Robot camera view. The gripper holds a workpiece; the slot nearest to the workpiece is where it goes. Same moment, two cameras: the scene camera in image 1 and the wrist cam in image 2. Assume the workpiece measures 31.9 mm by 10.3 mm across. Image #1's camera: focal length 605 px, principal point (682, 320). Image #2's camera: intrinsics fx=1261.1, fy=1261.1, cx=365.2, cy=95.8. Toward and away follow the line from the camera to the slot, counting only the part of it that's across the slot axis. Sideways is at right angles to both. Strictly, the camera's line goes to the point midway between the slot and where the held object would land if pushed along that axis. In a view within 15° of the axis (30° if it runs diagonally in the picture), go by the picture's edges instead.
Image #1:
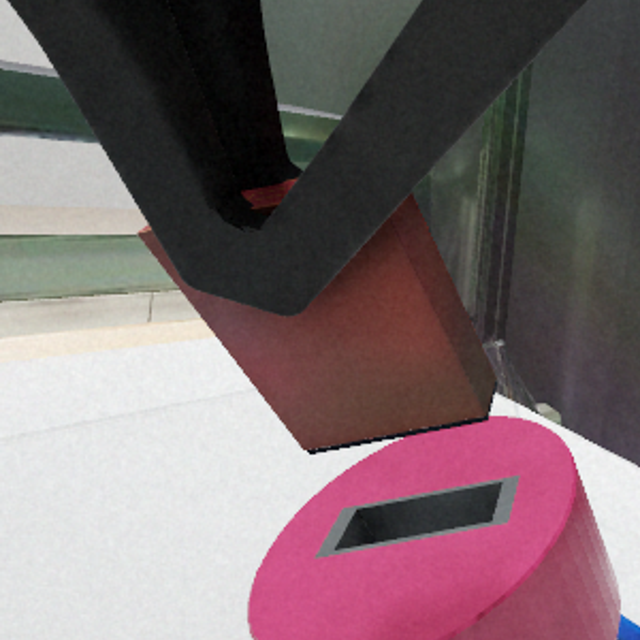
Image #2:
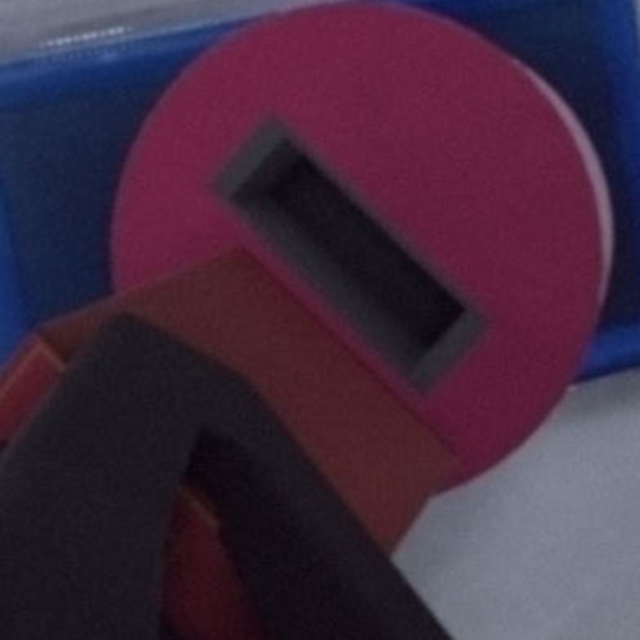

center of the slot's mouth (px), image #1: (421, 515)
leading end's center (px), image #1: (406, 418)
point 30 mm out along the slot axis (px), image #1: (357, 400)
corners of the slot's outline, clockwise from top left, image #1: (356, 509), (503, 481), (492, 521), (333, 550)
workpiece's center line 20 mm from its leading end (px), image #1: (352, 328)
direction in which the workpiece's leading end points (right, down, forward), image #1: [0.17, 0.81, 0.57]
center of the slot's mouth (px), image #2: (346, 252)
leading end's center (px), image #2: (320, 379)
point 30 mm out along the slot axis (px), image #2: (280, 274)
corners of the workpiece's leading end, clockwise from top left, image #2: (244, 243), (461, 453), (398, 520), (187, 310)
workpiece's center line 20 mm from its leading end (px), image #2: (251, 435)
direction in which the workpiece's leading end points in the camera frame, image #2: [0.28, -0.04, 0.96]
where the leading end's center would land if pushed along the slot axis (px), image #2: (374, 341)
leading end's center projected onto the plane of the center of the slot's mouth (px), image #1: (463, 527)

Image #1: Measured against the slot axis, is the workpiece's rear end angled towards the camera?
yes

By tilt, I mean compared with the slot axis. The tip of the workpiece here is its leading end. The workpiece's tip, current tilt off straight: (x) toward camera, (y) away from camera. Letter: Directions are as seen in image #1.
y

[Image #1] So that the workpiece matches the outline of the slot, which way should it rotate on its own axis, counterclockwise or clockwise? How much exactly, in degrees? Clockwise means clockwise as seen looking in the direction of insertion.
0.4° clockwise

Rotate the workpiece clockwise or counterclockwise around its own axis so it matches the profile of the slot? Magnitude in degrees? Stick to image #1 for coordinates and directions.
0.4° clockwise

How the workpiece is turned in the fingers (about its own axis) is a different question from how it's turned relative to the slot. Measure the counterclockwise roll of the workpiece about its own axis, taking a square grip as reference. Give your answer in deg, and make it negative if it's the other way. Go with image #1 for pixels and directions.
1.1

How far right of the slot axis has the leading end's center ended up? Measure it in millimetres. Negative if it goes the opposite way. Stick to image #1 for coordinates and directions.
6

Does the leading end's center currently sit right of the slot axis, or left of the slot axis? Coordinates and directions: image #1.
right

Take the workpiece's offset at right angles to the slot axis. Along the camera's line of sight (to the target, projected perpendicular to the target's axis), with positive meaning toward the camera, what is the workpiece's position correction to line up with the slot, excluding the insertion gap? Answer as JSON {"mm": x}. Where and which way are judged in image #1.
{"mm": -11}

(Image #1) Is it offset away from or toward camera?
Toward
